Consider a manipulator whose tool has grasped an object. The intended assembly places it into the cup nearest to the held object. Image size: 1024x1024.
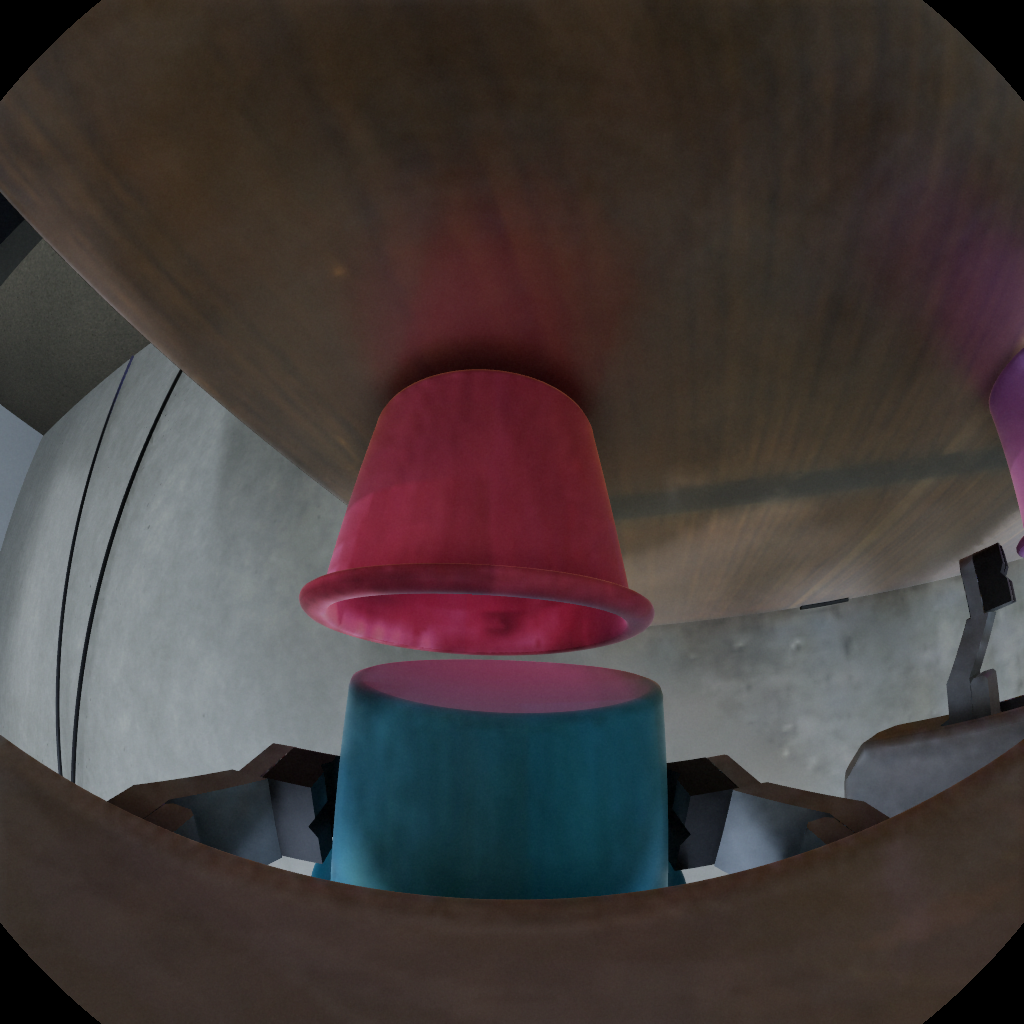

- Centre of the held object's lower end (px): [506, 678]
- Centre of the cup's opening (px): [475, 633]
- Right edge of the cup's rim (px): [621, 635]
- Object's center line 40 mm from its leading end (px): [499, 861]
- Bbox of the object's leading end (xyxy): [349, 658, 662, 716]
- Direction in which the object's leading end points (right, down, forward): [0.03, -0.98, 0.20]
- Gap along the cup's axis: 9.4 mm
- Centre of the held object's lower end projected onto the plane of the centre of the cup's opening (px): [507, 629]
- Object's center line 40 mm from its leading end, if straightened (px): [502, 883]
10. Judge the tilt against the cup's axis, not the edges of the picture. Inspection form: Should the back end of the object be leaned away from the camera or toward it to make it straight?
The back end should be leaned 14° toward the camera.
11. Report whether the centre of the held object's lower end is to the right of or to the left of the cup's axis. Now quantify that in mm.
Right, 6.2 mm
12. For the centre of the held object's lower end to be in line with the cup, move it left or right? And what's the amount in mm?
Left, 6.2 mm
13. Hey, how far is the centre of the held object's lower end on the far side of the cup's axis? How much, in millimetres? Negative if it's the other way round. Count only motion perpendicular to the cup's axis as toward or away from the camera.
-6.2
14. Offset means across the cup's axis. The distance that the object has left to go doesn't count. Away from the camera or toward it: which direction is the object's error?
Toward the camera.
